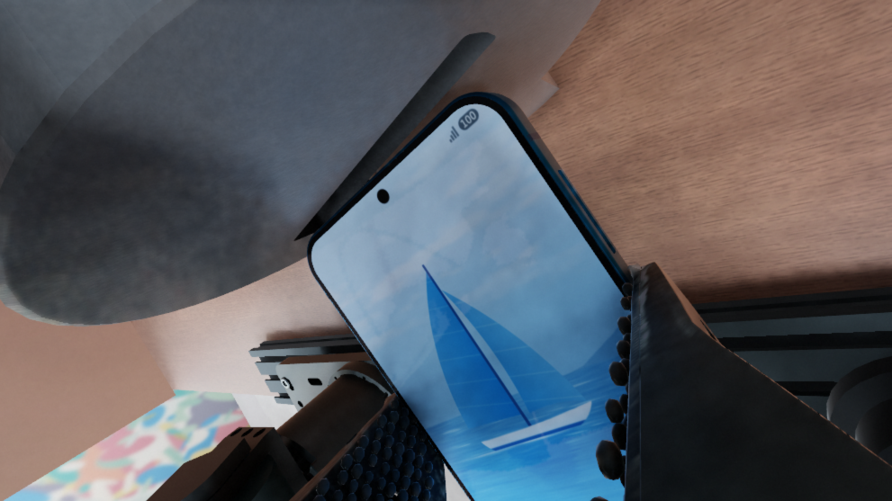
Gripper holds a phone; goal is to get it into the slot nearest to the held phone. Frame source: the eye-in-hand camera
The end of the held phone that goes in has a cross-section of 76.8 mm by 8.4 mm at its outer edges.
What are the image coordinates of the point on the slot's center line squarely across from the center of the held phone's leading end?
[381, 168]
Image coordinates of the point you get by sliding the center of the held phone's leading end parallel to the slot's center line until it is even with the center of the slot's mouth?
[375, 162]
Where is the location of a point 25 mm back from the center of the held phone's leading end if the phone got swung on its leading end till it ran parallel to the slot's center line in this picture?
[438, 251]
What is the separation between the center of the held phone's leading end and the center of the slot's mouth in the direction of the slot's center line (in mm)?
2.8
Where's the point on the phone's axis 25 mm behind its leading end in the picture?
[436, 252]
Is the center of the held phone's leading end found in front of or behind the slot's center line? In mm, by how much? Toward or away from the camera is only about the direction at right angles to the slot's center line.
2.3 mm behind
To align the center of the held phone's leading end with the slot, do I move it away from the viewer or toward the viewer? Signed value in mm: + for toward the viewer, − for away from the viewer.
2.3
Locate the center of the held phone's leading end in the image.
[381, 171]
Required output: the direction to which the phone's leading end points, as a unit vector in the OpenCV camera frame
[-0.56, -0.83, -0.03]
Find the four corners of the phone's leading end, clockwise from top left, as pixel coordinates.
[304, 236], [465, 85], [480, 87], [324, 229]
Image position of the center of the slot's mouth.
[375, 159]
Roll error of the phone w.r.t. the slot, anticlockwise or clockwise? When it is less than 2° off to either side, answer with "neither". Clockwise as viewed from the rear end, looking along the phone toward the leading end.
clockwise
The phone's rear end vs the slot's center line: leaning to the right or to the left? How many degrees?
1.3° left
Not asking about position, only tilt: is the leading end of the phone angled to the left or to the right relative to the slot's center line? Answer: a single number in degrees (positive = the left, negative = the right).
-1.3
